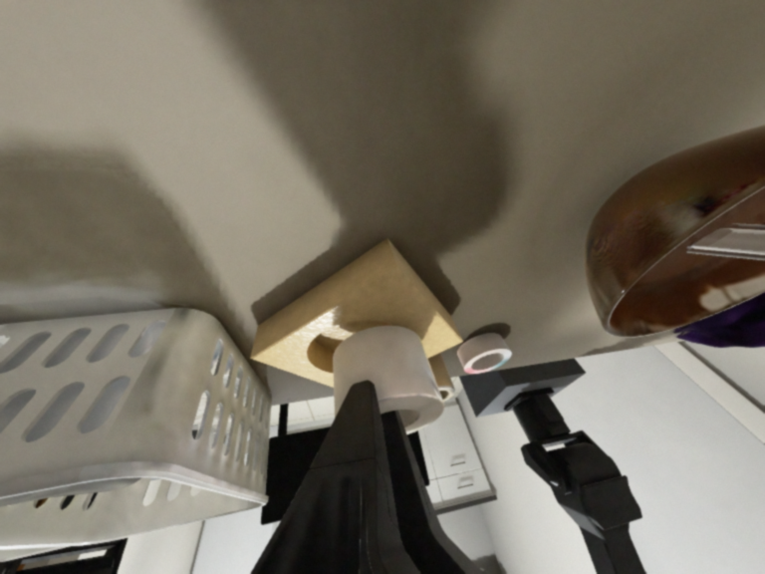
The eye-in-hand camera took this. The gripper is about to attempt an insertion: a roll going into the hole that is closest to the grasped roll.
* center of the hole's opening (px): [357, 350]
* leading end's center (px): [378, 354]
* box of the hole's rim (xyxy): [306, 320, 405, 374]
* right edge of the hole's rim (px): [405, 342]
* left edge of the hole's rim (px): [308, 359]
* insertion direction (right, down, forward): [-0.18, -0.69, 0.70]
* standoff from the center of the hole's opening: 3.4 mm
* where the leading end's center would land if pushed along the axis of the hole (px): [377, 350]
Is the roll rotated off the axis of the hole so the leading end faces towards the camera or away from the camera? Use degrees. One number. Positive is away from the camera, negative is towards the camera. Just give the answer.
3
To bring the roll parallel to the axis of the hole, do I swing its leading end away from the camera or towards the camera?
towards
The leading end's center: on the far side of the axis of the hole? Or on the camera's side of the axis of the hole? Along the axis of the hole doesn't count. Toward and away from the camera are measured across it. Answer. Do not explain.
far side
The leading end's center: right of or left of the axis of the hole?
right
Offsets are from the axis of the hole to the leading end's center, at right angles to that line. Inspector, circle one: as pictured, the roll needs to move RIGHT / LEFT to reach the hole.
Left
